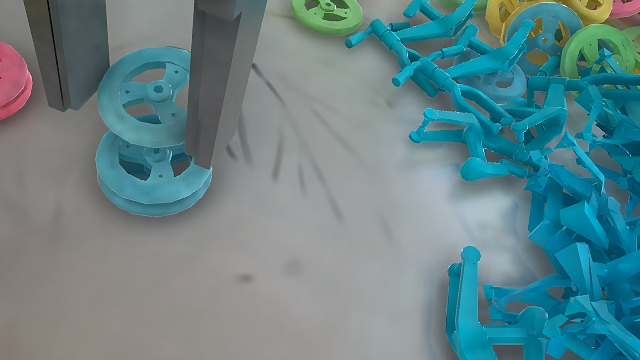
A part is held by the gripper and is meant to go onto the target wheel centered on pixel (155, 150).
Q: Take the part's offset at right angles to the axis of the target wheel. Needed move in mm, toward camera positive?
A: 7 mm

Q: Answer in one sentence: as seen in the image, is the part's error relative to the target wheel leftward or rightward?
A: Its error is rightward.

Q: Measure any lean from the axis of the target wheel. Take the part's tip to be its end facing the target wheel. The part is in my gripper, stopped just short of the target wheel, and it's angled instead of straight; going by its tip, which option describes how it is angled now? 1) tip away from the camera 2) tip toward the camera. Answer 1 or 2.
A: 1

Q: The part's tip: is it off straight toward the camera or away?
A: Away, by 11°.

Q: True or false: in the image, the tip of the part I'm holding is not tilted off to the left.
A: True

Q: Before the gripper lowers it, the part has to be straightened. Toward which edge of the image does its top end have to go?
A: Right
